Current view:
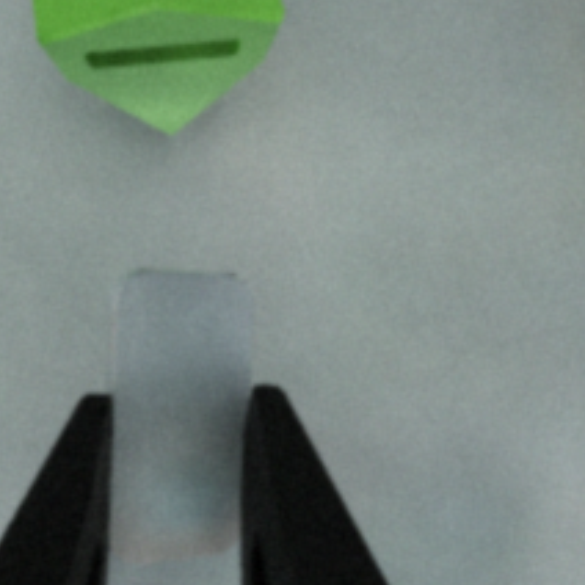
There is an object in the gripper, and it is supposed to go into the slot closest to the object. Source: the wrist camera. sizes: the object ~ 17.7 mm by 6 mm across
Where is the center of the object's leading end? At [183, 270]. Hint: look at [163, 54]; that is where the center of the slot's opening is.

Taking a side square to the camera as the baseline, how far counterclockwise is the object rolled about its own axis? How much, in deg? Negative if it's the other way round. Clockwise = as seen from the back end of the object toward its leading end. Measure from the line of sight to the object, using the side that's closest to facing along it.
-16
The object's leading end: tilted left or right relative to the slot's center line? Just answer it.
Right
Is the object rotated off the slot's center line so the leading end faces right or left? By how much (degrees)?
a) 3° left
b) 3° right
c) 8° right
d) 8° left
c
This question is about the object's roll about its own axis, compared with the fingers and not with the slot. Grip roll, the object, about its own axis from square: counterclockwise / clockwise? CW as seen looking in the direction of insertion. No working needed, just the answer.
Clockwise
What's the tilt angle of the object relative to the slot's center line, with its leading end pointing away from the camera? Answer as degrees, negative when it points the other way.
3
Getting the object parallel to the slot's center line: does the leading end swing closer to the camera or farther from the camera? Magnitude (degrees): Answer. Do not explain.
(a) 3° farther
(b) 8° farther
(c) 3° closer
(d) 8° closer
c
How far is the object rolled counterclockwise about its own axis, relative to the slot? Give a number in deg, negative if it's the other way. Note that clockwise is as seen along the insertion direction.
-16
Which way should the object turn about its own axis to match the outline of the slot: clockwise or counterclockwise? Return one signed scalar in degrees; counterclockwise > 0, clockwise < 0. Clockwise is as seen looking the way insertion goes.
16
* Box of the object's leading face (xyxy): [117, 267, 248, 272]
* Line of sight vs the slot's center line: 74°
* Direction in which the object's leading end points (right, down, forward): [0.04, -1.00, -0.07]
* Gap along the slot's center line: 25.9 mm
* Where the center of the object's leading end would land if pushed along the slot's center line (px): [162, 54]
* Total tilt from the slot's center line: 8°
